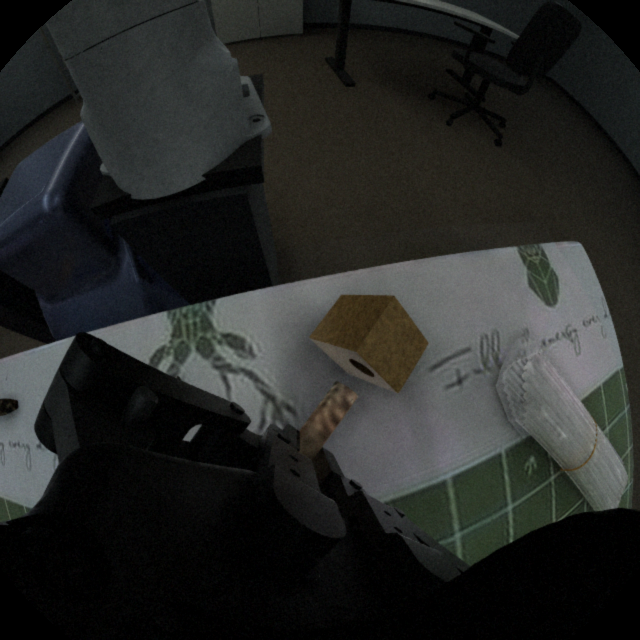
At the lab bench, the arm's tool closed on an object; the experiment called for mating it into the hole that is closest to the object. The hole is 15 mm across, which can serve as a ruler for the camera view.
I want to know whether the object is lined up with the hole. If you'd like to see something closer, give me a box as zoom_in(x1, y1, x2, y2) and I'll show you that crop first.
zoom_in(270, 310, 420, 460)
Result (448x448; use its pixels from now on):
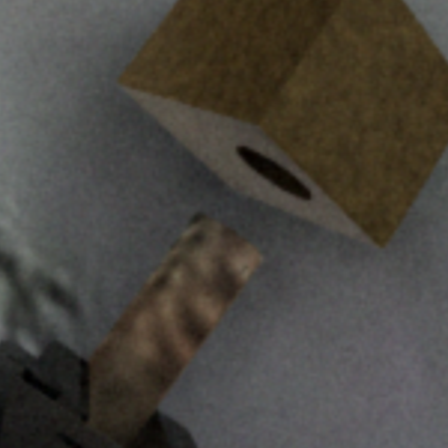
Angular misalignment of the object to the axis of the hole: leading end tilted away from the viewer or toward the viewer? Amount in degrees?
0 degrees
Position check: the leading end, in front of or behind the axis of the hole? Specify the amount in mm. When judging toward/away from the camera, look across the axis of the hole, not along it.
Can't tell exactly from this view: probably between 2.0 mm in front and 9.0 mm behind. I'd look again from closer, or from another side.
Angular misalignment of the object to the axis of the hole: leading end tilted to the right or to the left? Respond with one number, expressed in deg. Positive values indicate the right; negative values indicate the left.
0
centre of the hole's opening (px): (273, 173)
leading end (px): (230, 234)
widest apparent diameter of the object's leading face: 82 px
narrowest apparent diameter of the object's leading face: 11 px
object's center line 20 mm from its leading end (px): (159, 332)
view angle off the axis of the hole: 78 degrees
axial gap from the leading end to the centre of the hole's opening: 12.0 mm
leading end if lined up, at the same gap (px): (232, 232)
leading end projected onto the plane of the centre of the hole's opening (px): (271, 175)
